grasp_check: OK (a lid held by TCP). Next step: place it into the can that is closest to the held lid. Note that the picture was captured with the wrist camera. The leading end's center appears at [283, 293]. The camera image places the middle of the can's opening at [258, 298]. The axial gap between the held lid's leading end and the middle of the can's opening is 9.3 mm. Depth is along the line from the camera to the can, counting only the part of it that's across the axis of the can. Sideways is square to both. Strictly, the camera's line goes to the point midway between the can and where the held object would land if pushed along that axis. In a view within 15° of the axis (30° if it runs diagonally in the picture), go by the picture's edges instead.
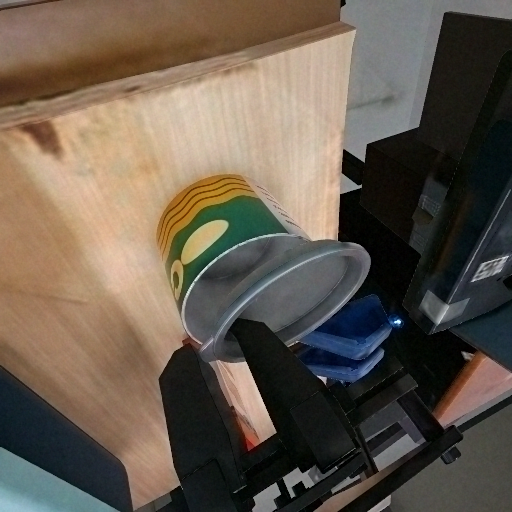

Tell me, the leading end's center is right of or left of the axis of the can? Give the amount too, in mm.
right, 9.5 mm

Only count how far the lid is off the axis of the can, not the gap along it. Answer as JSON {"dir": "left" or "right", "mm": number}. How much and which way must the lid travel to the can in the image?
{"dir": "left", "mm": 9.5}

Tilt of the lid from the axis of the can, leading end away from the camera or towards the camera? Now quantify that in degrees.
towards, 13°

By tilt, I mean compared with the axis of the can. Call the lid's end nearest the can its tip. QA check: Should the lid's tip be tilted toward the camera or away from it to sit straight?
The tip should be tilted 13° away from the camera.

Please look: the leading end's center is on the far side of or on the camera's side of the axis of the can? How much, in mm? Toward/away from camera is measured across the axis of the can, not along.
camera's side, 5.9 mm

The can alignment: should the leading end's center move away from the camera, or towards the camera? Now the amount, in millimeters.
away, 5.9 mm

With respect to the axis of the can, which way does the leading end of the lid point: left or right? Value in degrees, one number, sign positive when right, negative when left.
-1

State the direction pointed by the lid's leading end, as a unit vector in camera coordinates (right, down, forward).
[-0.47, -0.72, 0.51]

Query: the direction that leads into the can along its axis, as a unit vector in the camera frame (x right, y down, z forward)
[-0.40, -0.60, 0.69]

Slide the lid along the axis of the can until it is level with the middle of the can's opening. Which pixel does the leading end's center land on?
[273, 277]

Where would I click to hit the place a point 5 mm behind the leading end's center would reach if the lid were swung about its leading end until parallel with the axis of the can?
[290, 302]

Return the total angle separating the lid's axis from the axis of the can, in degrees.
13°
